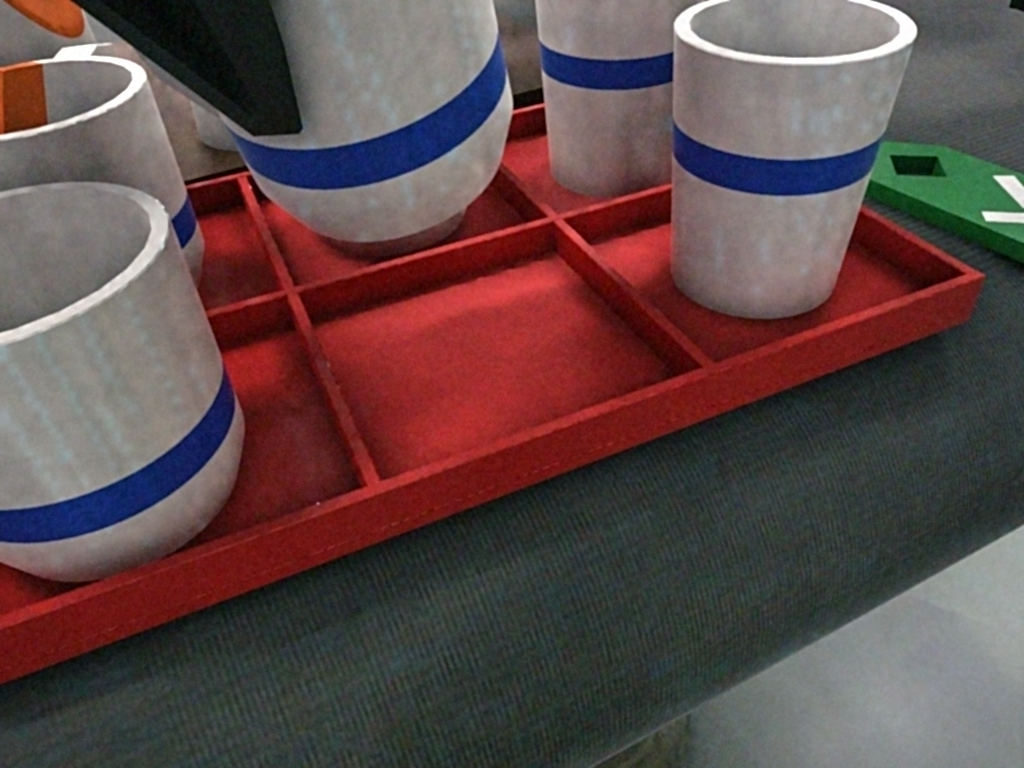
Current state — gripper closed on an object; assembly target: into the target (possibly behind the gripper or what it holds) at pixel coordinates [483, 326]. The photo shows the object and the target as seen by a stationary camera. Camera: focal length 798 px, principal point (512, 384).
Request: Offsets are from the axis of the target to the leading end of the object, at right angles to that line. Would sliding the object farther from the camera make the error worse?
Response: Yes
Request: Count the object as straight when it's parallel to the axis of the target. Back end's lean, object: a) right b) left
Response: b
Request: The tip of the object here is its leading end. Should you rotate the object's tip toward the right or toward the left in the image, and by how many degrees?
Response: Toward the left, 9°
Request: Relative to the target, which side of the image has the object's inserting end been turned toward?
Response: Right
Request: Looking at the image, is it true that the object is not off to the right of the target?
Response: Yes
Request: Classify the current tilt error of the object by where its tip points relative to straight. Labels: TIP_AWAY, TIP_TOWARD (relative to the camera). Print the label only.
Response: TIP_AWAY
